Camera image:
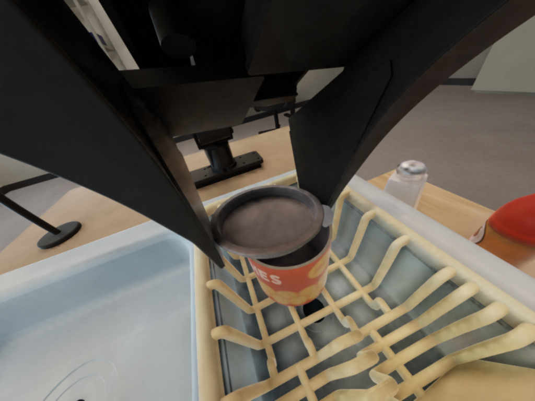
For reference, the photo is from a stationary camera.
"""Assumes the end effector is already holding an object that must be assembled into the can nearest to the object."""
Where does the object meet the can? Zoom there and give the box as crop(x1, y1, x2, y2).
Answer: crop(210, 150, 400, 340)
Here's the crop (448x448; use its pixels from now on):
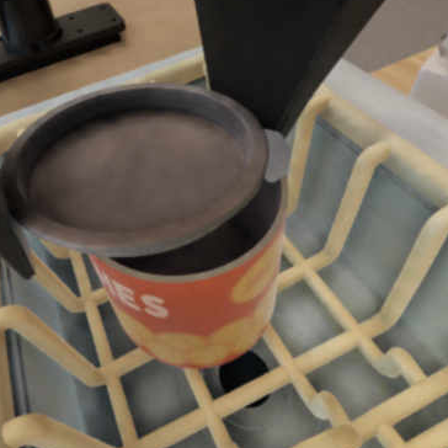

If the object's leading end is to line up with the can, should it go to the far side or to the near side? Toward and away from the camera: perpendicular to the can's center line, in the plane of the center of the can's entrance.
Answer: Far side

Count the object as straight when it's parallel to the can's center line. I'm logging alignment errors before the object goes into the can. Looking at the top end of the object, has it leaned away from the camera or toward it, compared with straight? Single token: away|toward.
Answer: away

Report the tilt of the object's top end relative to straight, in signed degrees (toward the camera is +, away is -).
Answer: -7.1°

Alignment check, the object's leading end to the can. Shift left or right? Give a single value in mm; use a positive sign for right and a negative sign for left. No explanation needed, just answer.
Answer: 9.9

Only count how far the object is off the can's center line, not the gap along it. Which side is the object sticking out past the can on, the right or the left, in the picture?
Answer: left

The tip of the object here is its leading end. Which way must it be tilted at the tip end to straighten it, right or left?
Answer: right

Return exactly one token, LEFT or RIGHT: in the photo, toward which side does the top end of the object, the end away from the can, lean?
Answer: RIGHT
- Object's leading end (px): (135, 168)
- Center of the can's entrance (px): (175, 182)
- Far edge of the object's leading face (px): (127, 112)
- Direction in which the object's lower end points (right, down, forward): [0.13, 0.84, 0.53]
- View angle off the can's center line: 41.3 degrees
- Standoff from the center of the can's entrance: 13.3 mm
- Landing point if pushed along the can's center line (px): (143, 200)
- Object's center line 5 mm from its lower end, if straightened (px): (132, 154)
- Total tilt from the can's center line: 7.8 degrees
